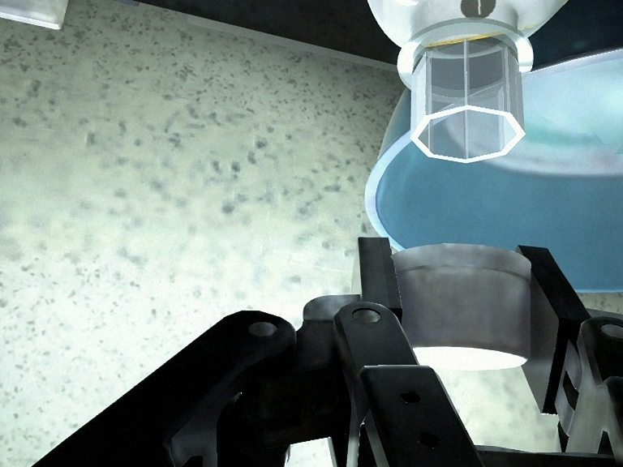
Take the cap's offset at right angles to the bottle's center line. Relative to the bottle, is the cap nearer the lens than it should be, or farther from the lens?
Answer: Farther

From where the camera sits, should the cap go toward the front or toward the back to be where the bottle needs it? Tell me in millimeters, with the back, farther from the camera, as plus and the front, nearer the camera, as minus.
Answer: -1.3 mm

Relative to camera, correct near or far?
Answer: Near

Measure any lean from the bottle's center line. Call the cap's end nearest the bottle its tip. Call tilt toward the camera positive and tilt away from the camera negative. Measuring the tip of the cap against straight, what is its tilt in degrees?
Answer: +7°

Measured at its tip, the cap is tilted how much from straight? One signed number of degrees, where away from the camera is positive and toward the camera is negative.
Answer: -7°

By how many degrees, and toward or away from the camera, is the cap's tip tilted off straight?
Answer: 7 degrees, toward the camera.

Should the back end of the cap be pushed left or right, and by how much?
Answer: Right, 2°

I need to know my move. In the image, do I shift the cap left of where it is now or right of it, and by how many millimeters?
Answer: Right of it, 2.8 mm

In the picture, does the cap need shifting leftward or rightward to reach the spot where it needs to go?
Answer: It needs shifting rightward.
